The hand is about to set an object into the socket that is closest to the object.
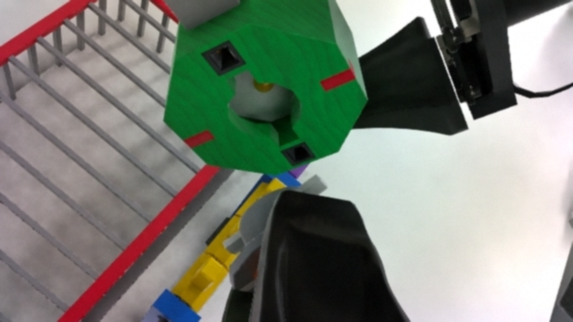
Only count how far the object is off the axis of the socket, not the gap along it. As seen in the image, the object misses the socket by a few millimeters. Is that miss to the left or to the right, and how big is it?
To the right, 0.8 mm

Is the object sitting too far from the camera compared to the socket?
Yes

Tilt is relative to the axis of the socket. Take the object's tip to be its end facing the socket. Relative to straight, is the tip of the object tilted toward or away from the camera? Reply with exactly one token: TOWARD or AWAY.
TOWARD

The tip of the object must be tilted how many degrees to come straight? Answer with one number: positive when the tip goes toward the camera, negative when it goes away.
-9°
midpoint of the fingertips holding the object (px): (291, 247)
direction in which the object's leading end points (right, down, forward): [-0.47, -0.75, 0.47]
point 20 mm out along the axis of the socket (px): (266, 154)
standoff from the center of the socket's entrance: 0.0398 m
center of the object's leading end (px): (271, 208)
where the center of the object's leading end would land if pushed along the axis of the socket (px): (267, 115)
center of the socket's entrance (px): (264, 111)
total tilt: 26 degrees
